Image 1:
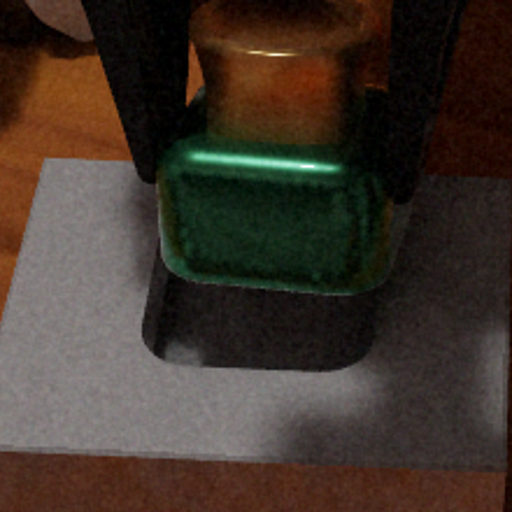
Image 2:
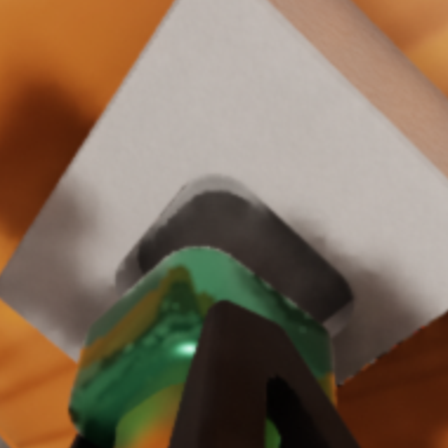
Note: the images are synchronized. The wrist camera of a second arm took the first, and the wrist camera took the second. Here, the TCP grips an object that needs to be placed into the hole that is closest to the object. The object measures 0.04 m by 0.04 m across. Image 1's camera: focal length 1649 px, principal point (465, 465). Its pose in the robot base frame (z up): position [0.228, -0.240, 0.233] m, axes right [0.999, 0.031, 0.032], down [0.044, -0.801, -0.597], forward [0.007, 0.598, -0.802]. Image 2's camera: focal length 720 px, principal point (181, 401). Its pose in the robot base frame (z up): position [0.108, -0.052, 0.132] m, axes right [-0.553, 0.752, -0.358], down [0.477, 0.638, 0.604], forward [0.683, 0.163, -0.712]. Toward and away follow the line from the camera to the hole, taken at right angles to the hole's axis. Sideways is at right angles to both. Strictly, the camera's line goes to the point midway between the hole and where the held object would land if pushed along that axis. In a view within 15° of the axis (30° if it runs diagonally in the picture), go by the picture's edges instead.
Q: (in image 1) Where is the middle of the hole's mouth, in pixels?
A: (265, 281)
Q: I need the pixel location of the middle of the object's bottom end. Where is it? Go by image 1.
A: (290, 242)
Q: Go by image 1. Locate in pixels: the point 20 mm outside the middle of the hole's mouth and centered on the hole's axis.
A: (257, 202)
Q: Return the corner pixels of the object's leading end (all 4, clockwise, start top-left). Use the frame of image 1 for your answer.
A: (211, 186), (415, 205), (380, 305), (153, 283)
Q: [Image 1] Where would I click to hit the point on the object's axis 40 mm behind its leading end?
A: (285, 23)
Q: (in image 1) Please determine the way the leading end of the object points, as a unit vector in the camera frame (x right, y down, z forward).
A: [-0.04, 0.82, 0.57]
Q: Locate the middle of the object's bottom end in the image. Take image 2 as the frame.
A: (207, 337)
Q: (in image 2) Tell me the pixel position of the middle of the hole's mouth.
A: (227, 295)
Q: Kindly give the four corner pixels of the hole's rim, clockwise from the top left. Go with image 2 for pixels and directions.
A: (210, 153), (374, 305), (240, 408), (100, 287)
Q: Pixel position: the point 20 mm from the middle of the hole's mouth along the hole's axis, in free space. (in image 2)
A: (193, 349)
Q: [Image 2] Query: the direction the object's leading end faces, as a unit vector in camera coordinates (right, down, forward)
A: [0.10, -0.78, 0.62]
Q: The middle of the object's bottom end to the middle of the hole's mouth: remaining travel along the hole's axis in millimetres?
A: 8.4 mm
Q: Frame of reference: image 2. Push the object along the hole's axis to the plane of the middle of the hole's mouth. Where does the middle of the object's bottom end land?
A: (220, 315)
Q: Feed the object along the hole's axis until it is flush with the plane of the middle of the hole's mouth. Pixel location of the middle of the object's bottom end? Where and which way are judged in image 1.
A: (293, 274)
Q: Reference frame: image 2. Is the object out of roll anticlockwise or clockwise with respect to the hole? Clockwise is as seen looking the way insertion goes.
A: clockwise
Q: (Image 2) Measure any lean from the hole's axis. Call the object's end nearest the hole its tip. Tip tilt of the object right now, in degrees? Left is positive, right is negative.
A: +18°
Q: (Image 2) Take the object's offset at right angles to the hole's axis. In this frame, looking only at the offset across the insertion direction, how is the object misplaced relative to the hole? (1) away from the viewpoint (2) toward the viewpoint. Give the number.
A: 1
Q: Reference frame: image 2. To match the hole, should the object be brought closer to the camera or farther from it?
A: Closer
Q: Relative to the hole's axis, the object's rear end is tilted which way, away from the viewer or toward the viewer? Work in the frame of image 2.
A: away
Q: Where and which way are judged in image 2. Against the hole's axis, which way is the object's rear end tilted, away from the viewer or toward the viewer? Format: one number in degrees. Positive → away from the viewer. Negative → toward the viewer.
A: 4
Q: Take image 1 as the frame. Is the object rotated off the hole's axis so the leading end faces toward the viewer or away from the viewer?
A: toward
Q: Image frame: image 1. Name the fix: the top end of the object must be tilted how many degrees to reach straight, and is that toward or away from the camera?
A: 19 degrees toward the camera
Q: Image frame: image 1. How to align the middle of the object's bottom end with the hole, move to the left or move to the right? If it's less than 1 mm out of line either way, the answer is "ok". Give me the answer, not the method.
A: left
